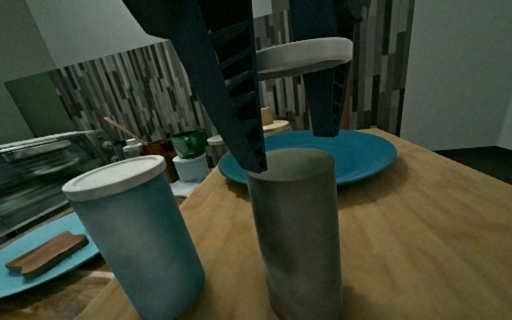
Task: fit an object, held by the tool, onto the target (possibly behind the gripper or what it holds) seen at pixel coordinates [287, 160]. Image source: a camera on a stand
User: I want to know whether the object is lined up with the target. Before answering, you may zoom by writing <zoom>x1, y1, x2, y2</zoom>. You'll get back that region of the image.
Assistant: <zoom>210, 50, 410, 250</zoom>
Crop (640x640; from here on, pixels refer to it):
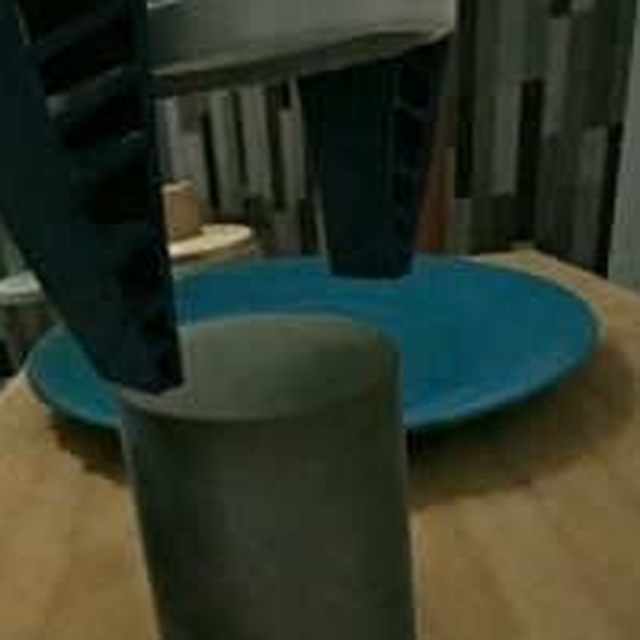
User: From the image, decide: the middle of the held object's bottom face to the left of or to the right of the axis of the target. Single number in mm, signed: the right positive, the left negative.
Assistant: 3.5
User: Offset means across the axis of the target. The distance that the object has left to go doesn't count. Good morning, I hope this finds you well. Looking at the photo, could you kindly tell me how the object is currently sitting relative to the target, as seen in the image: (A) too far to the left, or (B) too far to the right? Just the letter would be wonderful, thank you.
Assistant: B
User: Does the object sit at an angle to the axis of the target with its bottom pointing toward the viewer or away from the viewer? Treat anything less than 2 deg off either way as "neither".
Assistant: neither
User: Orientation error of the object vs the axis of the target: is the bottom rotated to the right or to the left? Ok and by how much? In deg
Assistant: Left, 0.1 deg
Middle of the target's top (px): x=248, y=354
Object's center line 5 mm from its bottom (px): x=246, y=24
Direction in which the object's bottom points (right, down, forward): [0.15, 0.94, 0.32]
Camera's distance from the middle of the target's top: 8.2 cm
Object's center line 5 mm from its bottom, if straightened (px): x=246, y=24
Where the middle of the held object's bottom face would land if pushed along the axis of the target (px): x=274, y=354
